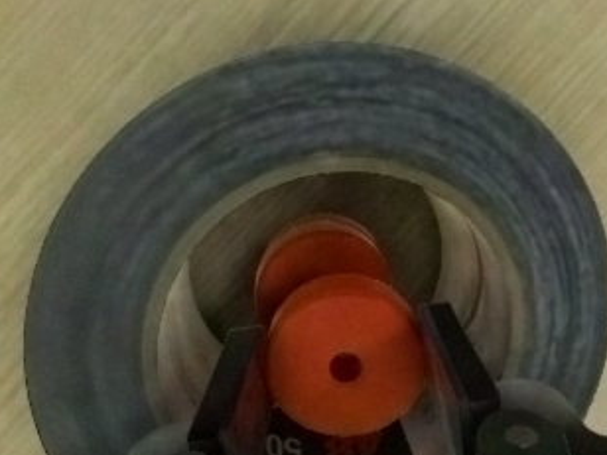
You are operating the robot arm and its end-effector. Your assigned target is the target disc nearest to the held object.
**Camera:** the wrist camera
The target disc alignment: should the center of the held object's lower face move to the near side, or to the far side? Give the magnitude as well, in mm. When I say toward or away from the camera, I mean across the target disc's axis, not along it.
near side, 6.9 mm
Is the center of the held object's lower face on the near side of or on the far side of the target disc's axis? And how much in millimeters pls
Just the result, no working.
far side, 6.9 mm
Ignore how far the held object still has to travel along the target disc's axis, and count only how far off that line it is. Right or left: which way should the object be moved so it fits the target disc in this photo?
left
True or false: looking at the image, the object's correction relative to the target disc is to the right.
False
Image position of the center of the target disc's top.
x=325, y=297
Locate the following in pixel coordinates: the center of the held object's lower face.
x=344, y=342
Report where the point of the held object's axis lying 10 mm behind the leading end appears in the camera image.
x=345, y=366
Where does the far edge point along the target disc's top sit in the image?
x=342, y=357
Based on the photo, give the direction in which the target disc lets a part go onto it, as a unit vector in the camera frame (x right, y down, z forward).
[-0.16, -0.18, 0.97]
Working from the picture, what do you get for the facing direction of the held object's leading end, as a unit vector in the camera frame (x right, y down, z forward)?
[-0.02, -0.19, 0.98]
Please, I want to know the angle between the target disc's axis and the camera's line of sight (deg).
27°
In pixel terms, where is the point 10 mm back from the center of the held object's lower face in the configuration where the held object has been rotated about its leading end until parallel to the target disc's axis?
x=351, y=365
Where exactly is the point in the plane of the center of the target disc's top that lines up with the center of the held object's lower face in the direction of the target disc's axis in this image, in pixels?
x=337, y=318
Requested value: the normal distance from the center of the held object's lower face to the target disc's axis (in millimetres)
7.0 mm
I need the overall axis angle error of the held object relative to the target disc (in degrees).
8°
